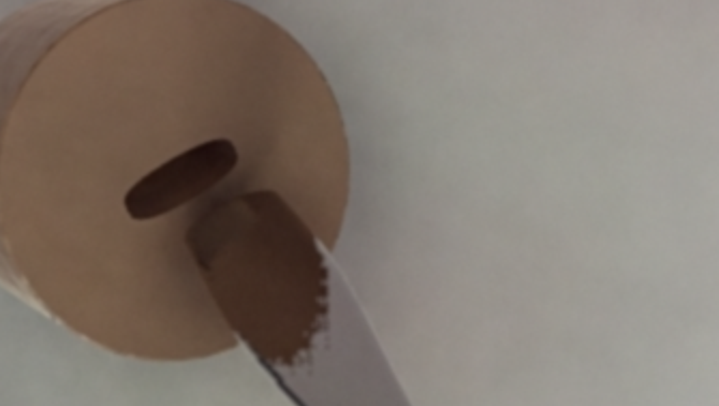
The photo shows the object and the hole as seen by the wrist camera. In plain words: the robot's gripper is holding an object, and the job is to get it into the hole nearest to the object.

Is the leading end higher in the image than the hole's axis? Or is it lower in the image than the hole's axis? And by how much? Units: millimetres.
Lower, 3.4 mm
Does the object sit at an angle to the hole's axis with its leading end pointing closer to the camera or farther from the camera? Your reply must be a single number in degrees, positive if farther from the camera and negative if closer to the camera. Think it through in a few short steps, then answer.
Leading end at (228, 214)
50 mm back along its center line: (297, 314)
If it were straight, that would be at (346, 254)
The difference has a component of 24.3 px closer to the camera
At about 6.05 px/mm, that's 24.3 / 6.05 = 4.0 mm
Its back end leans asin(4.0 / 50) = 5° that way, so its leading end points farther from the camera
So: 5
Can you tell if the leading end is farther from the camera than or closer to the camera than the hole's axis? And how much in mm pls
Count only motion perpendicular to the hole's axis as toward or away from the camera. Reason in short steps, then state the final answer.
Leading end at (228, 214), hole at (181, 179)
Gap along the axis ≈ 3.5 mm
Pushed straight in, it lands at (221, 212)
Its miss has a component of 48.3 px farther from the camera
Scale that way ≈ 5.36 px/mm
Offset = 48.3 / 5.36 = 9.0 mm
So: Farther, 9.0 mm
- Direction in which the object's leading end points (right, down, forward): [-0.31, -0.31, 0.90]
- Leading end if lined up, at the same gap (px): (188, 181)
